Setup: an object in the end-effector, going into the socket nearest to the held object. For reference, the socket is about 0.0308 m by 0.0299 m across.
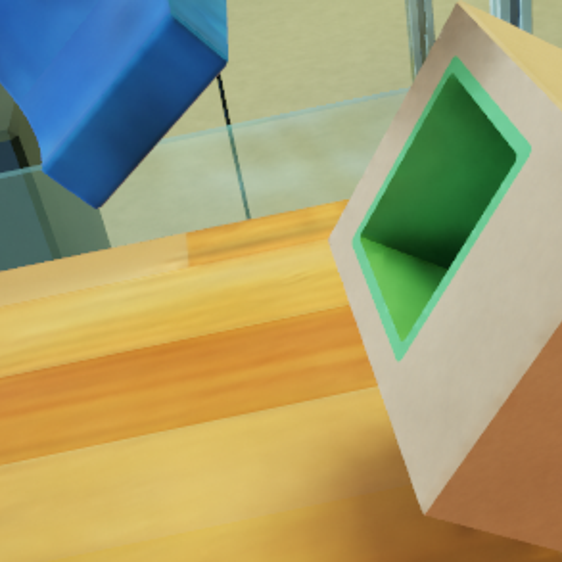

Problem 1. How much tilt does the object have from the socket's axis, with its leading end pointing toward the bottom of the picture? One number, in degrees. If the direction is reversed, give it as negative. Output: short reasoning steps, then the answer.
Leading end at (166, 97)
20 mm back along its center line: (51, 7)
If it were straight, that would be at (31, 44)
The difference has a component of 41.6 px toward the top of the picture
At about 7.38 px/mm, that's 41.6 / 7.38 = 5.6 mm
Its tail end leans asin(5.6 / 20) = 16° that way, so its leading end points toward the bottom of the picture
Answer: 16

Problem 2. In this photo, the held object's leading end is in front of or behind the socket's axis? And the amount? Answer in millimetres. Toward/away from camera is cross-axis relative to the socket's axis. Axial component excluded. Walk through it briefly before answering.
Leading end at (166, 97), socket at (427, 202)
Gap along the axis ≈ 37.0 mm
Pushed straight in, it lands at (383, 184)
Its miss has a component of 47.6 px away from the viewer
Scale that way ≈ 2.65 px/mm
Offset = 47.6 / 2.65 = 18.0 mm
Answer: Behind, 18.0 mm

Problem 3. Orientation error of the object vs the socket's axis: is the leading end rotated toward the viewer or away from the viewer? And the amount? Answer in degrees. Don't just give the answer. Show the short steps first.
If it were straight, the object would be seen about 81° from end-on
It's seen about 78° from end-on
Its tail end leans 81 - 78 = 3° toward the viewer, so its leading end points away from the viewer
Answer: Away, 3°

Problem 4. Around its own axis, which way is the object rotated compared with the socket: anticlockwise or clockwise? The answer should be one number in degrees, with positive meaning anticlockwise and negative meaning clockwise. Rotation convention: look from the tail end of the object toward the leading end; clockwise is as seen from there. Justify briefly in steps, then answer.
Across its leading end, its midline runs from (107, 165) to (230, 23)
Matched to the socket, that would run from (106, 168) to (229, 21)
So it's rolled about 4° clockwise
Answer: -4
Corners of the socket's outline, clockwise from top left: (451, 71), (518, 156), (402, 344), (358, 237)
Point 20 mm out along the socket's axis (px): (303, 153)
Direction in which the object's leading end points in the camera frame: [0.74, 0.51, 0.44]
